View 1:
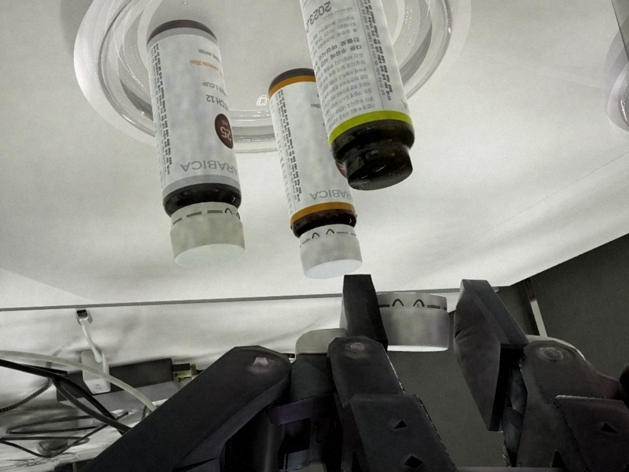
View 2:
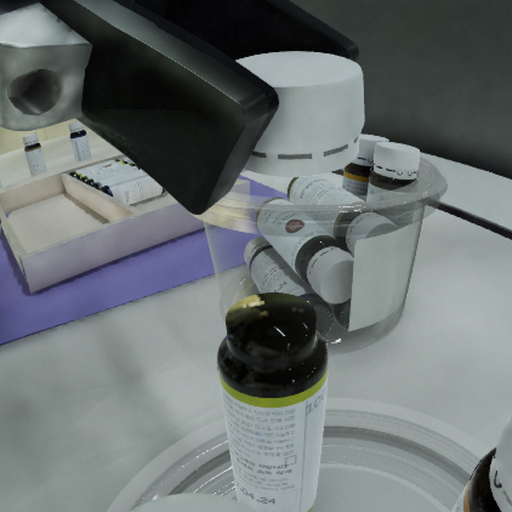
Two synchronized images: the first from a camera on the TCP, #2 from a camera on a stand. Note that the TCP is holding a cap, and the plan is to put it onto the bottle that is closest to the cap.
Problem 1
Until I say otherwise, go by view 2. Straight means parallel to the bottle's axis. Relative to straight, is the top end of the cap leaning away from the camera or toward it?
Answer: It leans 13 degrees toward the camera.
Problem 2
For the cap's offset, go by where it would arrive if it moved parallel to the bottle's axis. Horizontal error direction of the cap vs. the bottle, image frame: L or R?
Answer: R
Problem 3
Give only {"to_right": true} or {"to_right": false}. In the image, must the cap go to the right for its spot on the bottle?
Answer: {"to_right": false}
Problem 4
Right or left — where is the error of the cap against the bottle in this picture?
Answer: Right
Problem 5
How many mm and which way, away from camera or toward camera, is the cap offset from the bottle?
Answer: 2.2 mm toward the camera.
